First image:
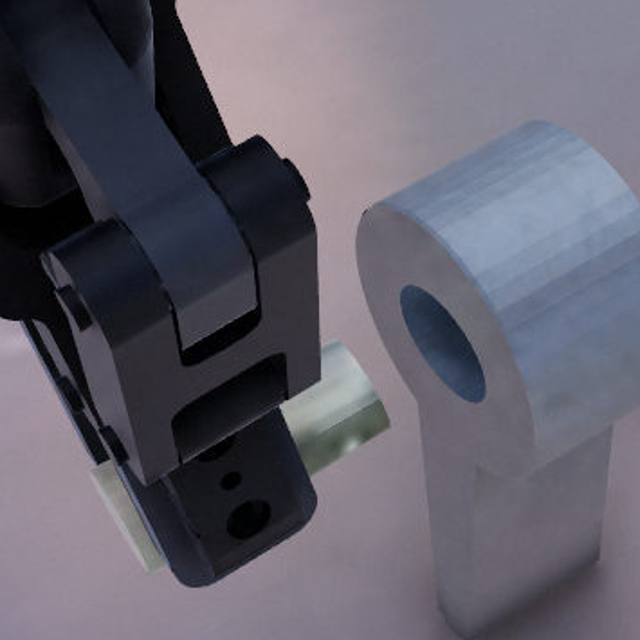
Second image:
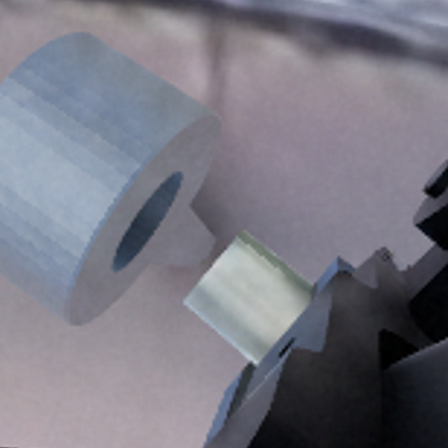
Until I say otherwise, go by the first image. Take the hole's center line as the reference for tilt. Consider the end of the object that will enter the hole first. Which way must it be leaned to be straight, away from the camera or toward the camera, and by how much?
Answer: Away from the camera, 10°
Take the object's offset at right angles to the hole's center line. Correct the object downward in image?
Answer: Yes
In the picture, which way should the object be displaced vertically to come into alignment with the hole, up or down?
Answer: Down
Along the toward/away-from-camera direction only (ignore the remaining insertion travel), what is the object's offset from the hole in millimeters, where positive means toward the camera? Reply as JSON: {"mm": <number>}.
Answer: {"mm": 1.6}
